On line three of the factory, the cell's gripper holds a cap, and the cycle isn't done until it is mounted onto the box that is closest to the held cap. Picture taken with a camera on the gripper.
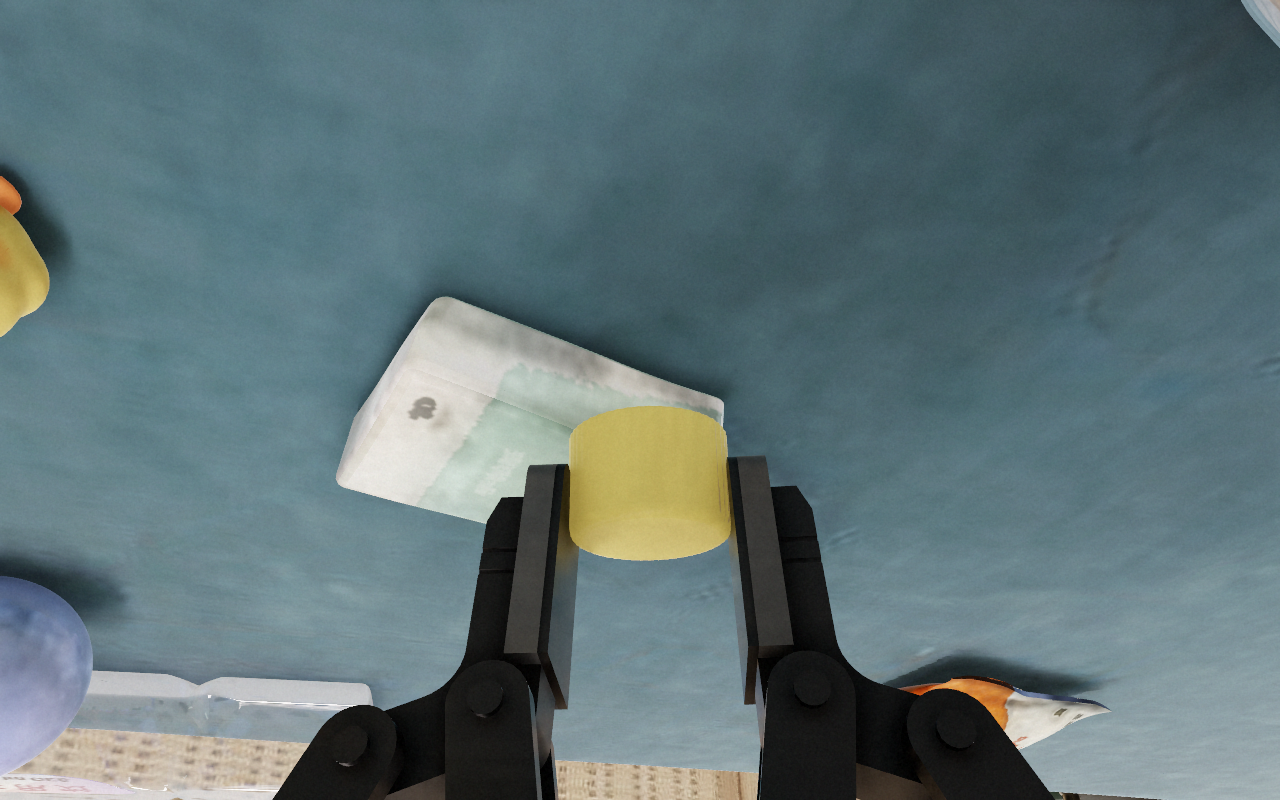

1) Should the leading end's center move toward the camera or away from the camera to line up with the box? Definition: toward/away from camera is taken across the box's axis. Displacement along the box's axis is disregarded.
Away

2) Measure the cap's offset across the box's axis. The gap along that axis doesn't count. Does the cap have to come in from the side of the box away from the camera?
No

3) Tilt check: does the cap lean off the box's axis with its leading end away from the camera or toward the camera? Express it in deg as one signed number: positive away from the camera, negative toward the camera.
-9.9

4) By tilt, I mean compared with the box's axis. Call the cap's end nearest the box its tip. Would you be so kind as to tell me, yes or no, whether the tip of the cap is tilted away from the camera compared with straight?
No

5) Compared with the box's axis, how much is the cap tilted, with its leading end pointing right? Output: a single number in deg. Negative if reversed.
-1.3

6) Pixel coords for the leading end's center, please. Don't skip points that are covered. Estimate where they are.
(647, 439)

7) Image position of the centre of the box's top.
(525, 481)

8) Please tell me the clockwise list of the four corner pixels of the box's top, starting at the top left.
(406, 369), (720, 475), (608, 560), (331, 488)

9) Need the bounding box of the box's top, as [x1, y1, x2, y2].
[331, 369, 720, 560]

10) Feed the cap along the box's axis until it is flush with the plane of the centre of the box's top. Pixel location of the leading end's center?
(646, 407)
